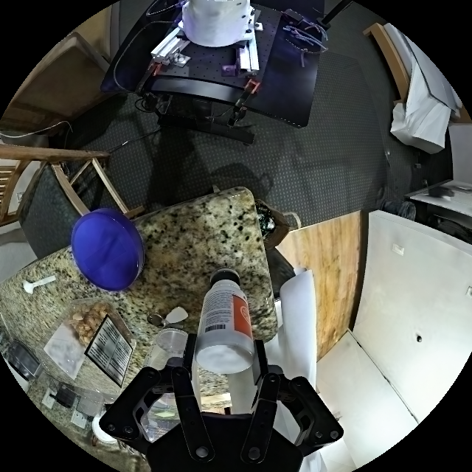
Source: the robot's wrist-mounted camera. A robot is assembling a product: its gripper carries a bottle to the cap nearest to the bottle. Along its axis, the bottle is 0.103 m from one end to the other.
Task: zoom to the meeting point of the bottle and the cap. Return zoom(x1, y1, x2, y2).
zoom(160, 220, 310, 370)
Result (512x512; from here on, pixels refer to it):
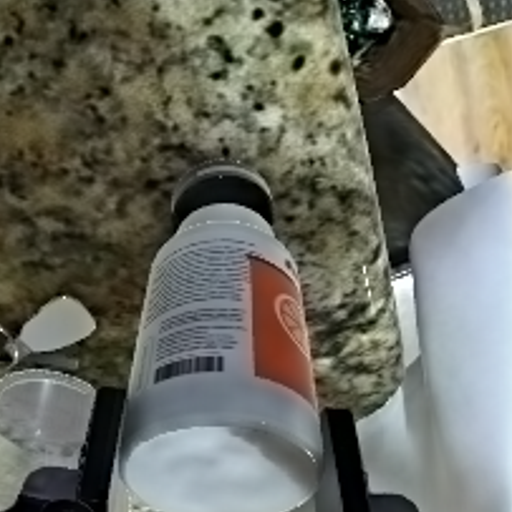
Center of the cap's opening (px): (223, 219)
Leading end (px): (225, 245)
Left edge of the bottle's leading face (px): (176, 249)
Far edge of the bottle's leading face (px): (231, 283)
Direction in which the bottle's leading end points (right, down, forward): [-0.03, -0.30, 0.95]
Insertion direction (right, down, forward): [-0.14, -0.31, 0.94]
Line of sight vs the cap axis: 34 deg
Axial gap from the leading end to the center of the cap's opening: 13 mm
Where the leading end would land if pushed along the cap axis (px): (222, 226)
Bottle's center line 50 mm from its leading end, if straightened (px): (240, 338)
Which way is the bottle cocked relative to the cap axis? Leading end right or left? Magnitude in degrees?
Right, 6 deg
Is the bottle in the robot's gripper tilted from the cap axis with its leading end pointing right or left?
Right
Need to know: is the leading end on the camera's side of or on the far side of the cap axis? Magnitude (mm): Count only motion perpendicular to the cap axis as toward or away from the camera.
Far side, 3 mm
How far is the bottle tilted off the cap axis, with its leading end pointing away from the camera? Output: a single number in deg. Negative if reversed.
1
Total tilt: 6 deg
